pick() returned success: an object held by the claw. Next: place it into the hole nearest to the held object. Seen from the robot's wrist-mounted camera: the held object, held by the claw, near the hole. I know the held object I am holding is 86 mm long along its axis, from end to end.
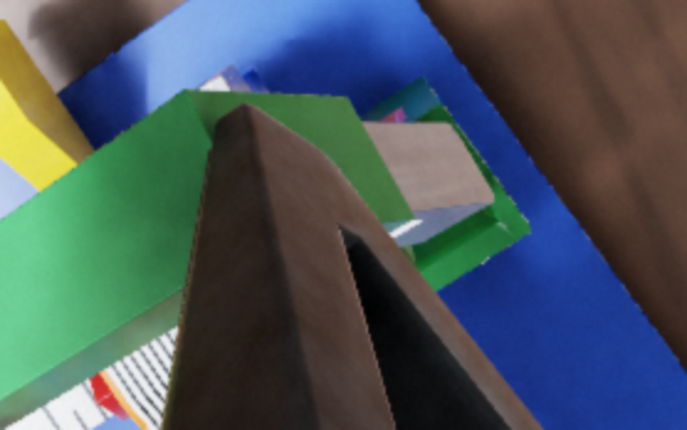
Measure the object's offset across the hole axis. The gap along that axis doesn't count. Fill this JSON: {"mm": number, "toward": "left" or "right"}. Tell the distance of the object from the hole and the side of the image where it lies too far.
{"mm": 2.8, "toward": "right"}
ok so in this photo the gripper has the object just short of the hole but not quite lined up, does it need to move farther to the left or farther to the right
farther to the left
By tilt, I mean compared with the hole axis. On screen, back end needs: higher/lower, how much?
Lower, 6°
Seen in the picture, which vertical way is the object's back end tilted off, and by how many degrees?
Up, 6°
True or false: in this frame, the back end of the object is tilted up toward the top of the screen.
True
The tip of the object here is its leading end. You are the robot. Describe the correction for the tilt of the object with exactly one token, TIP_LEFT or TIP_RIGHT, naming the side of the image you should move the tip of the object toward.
TIP_LEFT
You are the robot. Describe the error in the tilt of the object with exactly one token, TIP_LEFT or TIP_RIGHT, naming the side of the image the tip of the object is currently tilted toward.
TIP_RIGHT
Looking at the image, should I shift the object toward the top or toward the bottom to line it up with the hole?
Shift it toward the bottom of the image.
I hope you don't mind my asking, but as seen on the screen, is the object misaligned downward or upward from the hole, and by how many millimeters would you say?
Upward, 5.7 mm
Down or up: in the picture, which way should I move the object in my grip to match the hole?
down
